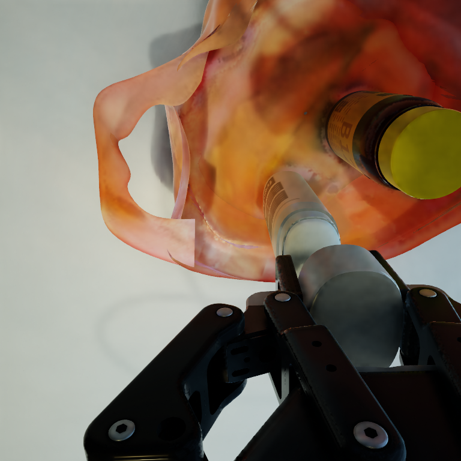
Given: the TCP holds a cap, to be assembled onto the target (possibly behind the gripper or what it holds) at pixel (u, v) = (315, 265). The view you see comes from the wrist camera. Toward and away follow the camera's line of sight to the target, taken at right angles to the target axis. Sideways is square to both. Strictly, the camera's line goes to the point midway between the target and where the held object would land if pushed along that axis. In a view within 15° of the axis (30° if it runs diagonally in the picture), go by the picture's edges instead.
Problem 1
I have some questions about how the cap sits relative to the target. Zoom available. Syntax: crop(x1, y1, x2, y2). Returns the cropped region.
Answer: crop(240, 200, 430, 390)
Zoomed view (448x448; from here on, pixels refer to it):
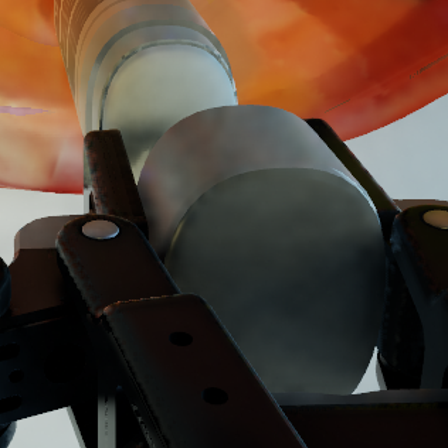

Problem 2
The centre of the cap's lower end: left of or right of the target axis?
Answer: Right

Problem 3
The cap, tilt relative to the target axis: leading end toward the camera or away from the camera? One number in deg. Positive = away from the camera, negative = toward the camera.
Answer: +1

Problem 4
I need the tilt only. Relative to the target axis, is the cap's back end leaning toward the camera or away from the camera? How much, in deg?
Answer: Toward, 1 degree

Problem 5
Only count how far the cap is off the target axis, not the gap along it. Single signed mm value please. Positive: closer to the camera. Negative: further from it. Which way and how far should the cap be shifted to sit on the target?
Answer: -3.1

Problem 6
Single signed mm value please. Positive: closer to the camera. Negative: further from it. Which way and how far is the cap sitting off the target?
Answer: 3.1

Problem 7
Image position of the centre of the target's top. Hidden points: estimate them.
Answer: [178, 154]

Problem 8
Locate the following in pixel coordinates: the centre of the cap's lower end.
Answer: [232, 233]

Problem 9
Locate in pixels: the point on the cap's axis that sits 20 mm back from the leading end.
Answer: [269, 306]

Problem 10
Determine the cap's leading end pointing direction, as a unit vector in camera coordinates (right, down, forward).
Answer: [0.00, -0.34, 0.94]

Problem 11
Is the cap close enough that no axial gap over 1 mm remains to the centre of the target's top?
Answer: No

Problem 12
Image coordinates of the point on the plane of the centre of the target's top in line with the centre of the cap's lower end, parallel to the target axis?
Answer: [182, 137]
